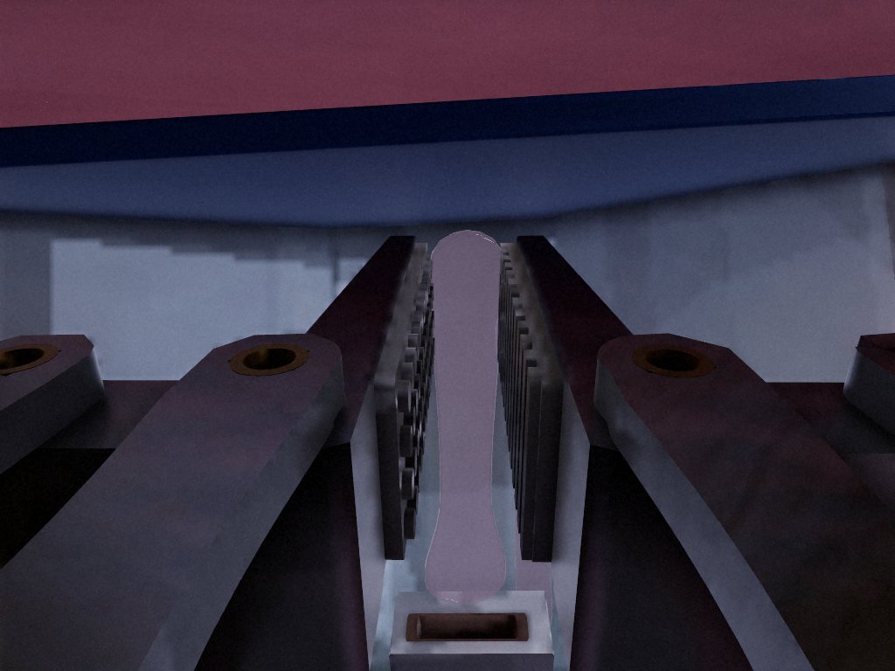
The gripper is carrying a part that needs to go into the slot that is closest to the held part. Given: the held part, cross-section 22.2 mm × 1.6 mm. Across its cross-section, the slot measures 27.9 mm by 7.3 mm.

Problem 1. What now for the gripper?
Tilt the part's back end 12° away from the camera, pivoting on its leading end. Roll it 4° clockwise, as seen from its back end. Move the part 7.5 mm towards the camera. Then push it straight in.
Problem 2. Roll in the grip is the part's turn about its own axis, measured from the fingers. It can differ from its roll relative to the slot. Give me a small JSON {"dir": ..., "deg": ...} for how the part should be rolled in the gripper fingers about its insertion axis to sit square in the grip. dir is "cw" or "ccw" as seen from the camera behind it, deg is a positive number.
{"dir": "cw", "deg": 4}
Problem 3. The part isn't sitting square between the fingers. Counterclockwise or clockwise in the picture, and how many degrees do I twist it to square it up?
Clockwise, 4°
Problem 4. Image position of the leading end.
(465, 602)
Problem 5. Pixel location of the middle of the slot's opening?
(466, 626)
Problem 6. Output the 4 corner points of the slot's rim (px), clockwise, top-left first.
(418, 615), (515, 615), (517, 638), (416, 639)
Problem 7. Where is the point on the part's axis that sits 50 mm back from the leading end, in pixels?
(465, 498)
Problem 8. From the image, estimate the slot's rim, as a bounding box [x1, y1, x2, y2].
[416, 615, 517, 639]
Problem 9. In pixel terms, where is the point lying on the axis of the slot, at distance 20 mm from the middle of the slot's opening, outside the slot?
(464, 576)
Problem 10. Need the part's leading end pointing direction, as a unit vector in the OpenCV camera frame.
[0.02, 0.77, 0.63]
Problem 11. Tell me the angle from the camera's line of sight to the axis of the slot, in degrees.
37°
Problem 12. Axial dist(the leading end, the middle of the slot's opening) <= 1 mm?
Yes
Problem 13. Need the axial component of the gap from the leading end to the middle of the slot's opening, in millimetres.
0.6 mm
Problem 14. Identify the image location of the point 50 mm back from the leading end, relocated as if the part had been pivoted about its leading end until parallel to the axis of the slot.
(459, 467)
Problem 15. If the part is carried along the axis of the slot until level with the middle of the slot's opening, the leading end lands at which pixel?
(465, 604)
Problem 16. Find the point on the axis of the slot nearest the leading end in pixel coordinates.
(466, 625)
